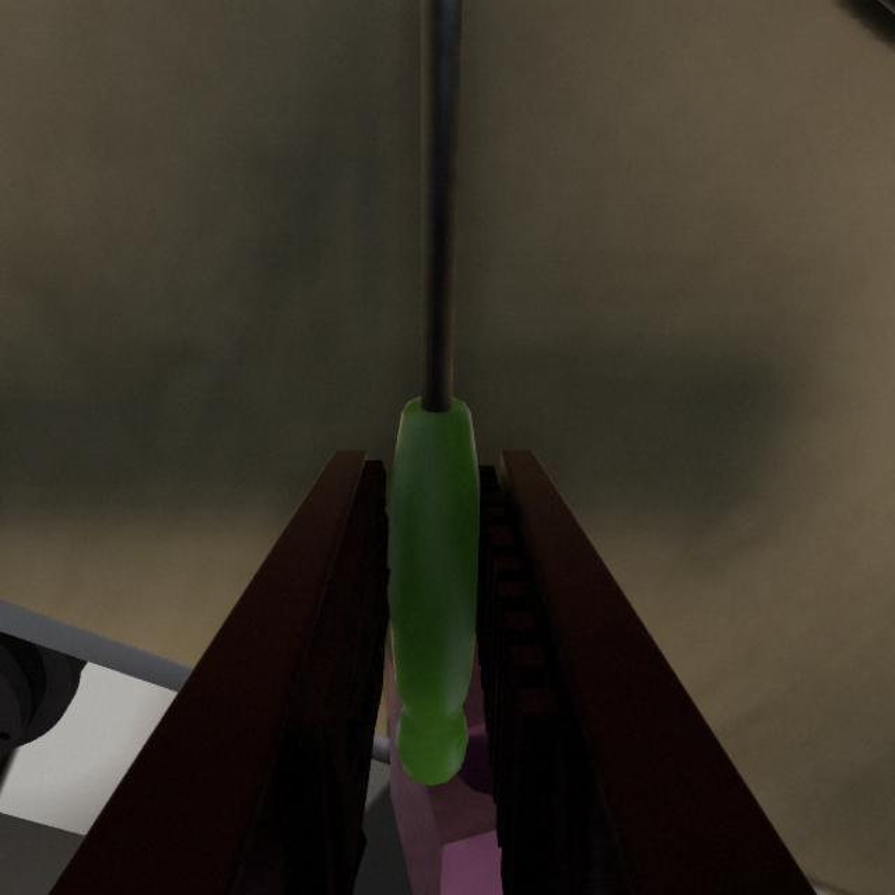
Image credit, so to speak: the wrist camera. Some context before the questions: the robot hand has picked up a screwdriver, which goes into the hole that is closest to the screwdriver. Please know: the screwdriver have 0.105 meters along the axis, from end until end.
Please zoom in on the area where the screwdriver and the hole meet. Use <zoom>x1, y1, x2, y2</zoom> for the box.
<zoom>230, 415, 710, 895</zoom>
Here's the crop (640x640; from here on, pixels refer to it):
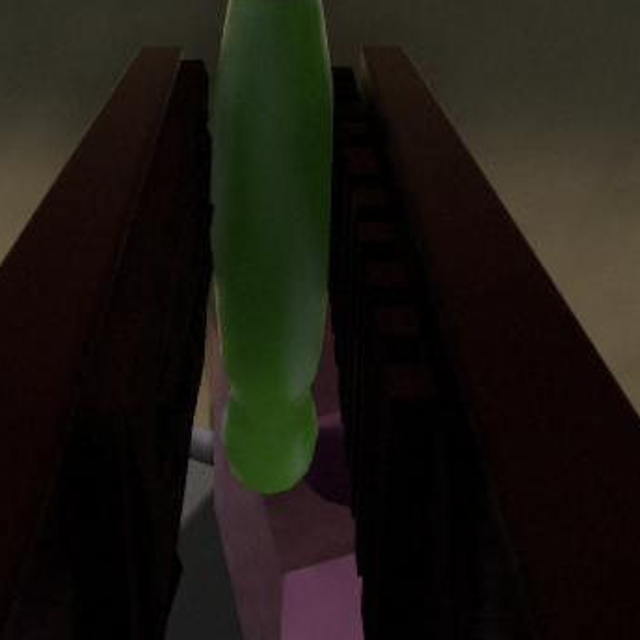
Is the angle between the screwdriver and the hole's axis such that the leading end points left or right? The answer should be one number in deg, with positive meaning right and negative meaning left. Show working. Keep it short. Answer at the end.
Leading end at (269, 457)
50 mm back along its center line: (275, 56)
If it were straight, that would be at (284, 58)
The difference has a component of 9.4 px left
At about 12.57 px/mm, that's 9.4 / 12.57 = 0.7 mm
Its tail end leans asin(0.7 / 50) = 1° that way, so its leading end points right
=> 1
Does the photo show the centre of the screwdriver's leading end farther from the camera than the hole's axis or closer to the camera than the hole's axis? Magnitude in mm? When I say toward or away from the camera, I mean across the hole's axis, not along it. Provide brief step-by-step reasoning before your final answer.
Leading end at (269, 457), hole at (348, 456)
Gap along the axis ≈ 10.0 mm
Pushed straight in, it lands at (267, 513)
Its miss has a component of 65.1 px closer to the camera
Scale that way ≈ 8.02 px/mm
Offset = 65.1 / 8.02 = 8.1 mm
=> closer, 8.1 mm
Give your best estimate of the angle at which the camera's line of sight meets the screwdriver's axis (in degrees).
35 degrees
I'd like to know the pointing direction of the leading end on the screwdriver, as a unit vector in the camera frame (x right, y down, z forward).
[-0.02, 0.88, 0.48]
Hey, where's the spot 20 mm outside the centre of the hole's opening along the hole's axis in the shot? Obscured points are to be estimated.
(361, 341)
